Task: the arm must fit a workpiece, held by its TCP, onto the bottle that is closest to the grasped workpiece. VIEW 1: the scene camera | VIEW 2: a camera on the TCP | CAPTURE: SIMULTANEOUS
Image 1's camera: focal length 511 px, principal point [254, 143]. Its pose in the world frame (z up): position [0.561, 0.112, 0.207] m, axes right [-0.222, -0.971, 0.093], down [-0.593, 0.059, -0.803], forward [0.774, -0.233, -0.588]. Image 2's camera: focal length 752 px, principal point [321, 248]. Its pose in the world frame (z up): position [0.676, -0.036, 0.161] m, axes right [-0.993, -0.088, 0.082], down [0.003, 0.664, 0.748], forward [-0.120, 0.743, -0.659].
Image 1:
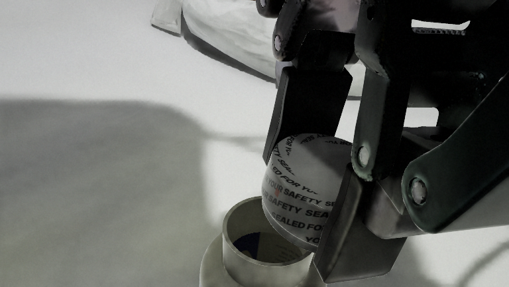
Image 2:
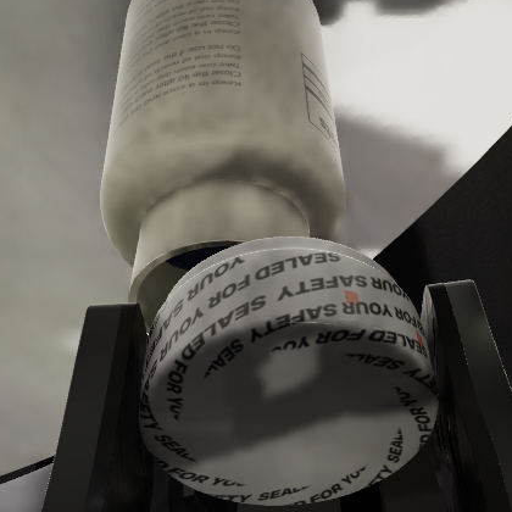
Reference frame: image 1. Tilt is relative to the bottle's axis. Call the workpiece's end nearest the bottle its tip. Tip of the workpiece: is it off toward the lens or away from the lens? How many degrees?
Toward the lens, 4°
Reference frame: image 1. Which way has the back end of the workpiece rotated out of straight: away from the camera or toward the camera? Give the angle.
Away from the camera, 4°
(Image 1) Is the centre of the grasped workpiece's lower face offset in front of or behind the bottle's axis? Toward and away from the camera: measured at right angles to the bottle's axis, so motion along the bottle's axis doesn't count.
in front
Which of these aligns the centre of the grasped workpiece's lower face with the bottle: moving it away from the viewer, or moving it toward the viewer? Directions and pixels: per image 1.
away
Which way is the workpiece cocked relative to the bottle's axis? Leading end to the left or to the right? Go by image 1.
left
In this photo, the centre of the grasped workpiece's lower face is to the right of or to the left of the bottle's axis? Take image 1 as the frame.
right
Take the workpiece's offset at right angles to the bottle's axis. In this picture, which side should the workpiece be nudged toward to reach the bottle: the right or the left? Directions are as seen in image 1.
It should be nudged toward the left.
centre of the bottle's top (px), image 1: [270, 227]
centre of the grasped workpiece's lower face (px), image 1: [318, 213]
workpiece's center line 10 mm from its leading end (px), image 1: [328, 189]
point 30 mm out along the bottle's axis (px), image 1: [281, 158]
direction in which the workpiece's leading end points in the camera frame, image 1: [-0.23, 0.81, 0.54]
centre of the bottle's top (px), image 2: [226, 304]
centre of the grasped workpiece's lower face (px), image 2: [285, 331]
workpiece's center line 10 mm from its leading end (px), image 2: [288, 383]
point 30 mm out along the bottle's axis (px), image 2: [225, 469]
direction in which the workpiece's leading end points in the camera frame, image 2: [-0.09, -0.64, 0.76]
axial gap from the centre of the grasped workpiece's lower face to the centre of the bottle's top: 14 mm
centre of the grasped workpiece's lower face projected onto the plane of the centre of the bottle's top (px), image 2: [280, 260]
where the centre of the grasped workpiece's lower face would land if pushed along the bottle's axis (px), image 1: [311, 243]
